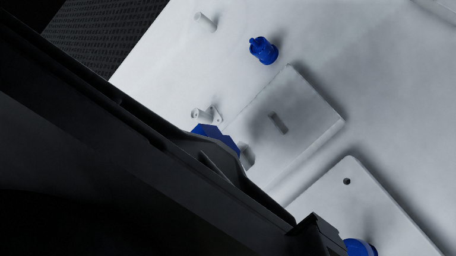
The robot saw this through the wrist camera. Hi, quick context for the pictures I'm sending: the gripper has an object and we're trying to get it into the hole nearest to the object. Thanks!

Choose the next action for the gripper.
Swing the object's tail end 9° toward the top of the picture and 12° away from the viewer, pivoting on its leading end. Then push it straight in.

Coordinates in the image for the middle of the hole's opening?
(244, 153)

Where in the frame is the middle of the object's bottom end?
(229, 147)

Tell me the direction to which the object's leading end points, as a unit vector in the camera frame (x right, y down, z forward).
[0.51, 0.06, 0.86]

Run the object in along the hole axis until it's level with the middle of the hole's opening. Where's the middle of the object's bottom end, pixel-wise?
(244, 153)

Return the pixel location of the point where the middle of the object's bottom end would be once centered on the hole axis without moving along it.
(229, 148)
